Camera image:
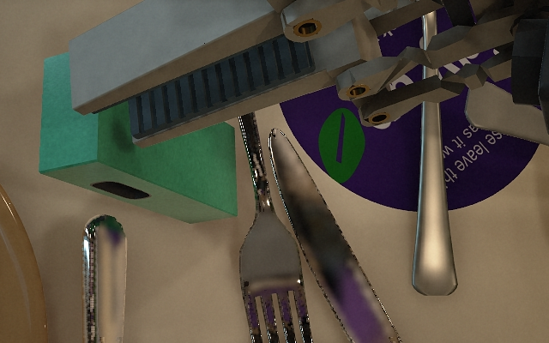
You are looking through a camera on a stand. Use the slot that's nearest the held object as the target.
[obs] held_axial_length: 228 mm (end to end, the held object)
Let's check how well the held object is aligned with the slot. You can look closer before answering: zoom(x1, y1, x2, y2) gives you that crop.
zoom(0, 103, 240, 343)
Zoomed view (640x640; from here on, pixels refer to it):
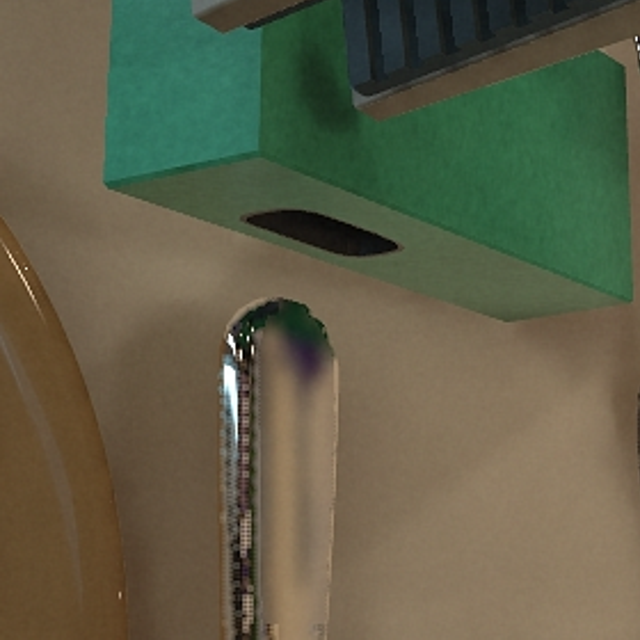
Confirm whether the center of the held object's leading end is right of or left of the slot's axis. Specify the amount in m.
left, 0.0051 m
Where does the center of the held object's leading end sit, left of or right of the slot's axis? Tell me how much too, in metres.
left, 0.0051 m
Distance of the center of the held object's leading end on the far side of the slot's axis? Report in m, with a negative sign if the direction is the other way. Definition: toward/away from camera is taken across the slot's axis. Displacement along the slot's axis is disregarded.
0.0064
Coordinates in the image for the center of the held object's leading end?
[283, 302]
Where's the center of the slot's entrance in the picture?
[327, 233]
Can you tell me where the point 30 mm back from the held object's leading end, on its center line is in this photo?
[276, 551]
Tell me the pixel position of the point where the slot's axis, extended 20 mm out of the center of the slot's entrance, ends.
[324, 397]
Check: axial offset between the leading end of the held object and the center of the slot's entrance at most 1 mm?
no
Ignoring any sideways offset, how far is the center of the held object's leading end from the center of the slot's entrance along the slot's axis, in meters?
0.0070 m
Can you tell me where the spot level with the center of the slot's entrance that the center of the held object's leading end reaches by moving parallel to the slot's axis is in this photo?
[284, 247]
